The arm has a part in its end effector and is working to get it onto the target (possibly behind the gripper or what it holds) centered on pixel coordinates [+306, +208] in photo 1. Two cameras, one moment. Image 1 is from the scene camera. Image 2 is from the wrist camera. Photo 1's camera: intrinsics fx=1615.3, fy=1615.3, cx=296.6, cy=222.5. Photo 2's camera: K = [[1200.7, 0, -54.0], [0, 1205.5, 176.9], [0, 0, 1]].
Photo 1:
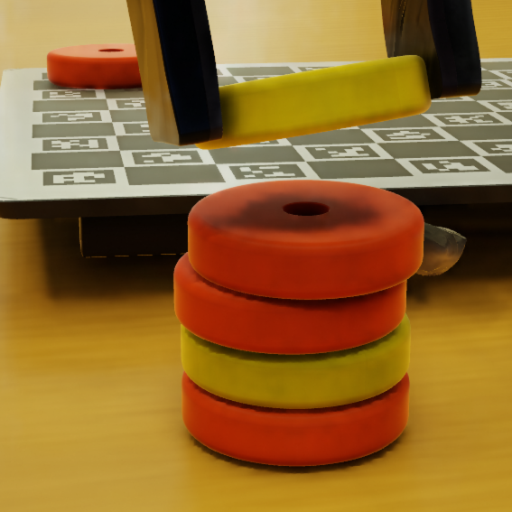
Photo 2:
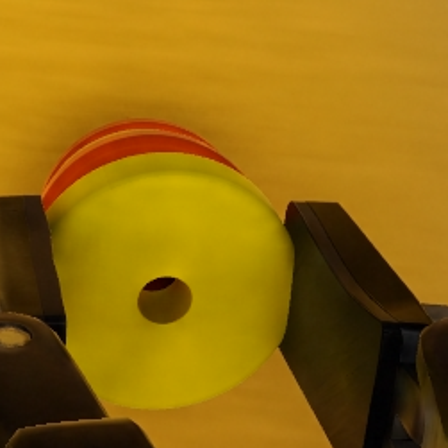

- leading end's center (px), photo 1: (313, 131)
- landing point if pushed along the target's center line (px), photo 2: (146, 248)
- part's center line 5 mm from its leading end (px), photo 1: (308, 99)
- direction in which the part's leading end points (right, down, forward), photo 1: [0.17, 0.98, 0.07]
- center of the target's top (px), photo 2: (150, 256)
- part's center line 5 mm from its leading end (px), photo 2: (159, 285)
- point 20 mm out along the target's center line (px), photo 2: (162, 289)

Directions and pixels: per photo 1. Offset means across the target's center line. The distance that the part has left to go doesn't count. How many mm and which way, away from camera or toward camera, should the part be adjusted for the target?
1 mm away from the camera.

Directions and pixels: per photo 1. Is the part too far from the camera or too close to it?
Too close to the camera, by 1 mm.

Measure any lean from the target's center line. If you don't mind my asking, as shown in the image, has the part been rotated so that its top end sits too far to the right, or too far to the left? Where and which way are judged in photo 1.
Its top end sits 10° too far to the left.

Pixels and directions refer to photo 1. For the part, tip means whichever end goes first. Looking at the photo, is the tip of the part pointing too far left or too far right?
It's pointing too far right.

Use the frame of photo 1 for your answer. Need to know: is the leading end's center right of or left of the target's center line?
right

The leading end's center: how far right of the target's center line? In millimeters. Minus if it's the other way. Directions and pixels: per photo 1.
+1
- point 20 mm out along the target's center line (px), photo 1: (307, 86)
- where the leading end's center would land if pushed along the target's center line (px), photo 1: (312, 210)

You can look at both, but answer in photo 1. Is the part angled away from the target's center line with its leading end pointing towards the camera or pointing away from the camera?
towards
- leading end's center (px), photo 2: (153, 268)

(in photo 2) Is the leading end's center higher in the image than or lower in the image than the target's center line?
higher
